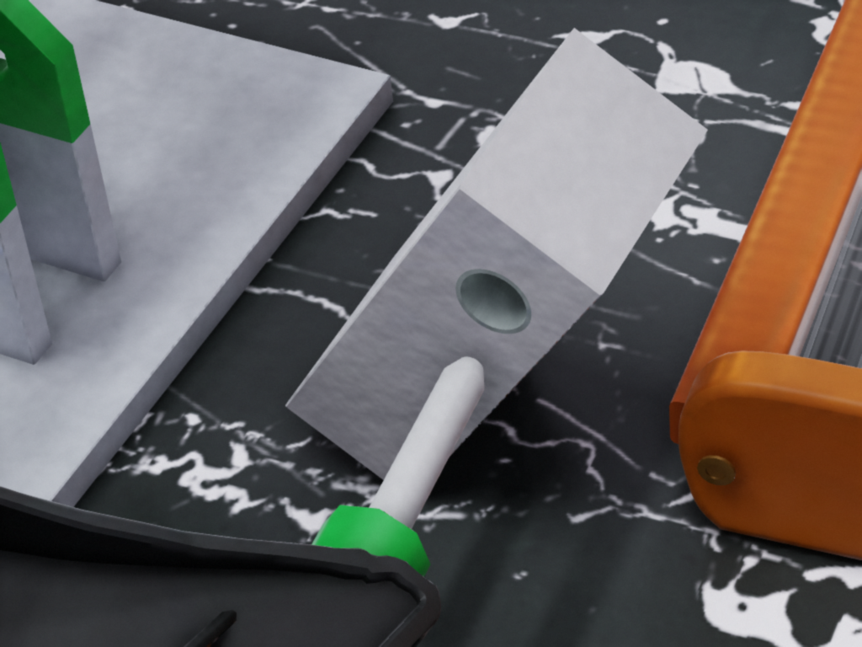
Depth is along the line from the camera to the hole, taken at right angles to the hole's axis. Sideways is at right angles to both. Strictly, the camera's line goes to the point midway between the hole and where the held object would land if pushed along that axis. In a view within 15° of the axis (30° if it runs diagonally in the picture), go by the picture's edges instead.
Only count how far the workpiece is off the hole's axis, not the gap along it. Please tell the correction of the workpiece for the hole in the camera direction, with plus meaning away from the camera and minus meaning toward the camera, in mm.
-10.1 mm

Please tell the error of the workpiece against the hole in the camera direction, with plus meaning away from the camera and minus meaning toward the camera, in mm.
+10.1 mm

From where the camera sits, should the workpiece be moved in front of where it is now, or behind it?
in front

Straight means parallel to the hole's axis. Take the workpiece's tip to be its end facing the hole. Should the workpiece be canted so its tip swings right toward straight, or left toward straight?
Right

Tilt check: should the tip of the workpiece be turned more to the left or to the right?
right

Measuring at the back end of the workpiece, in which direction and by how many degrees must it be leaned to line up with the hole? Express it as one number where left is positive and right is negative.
+5°
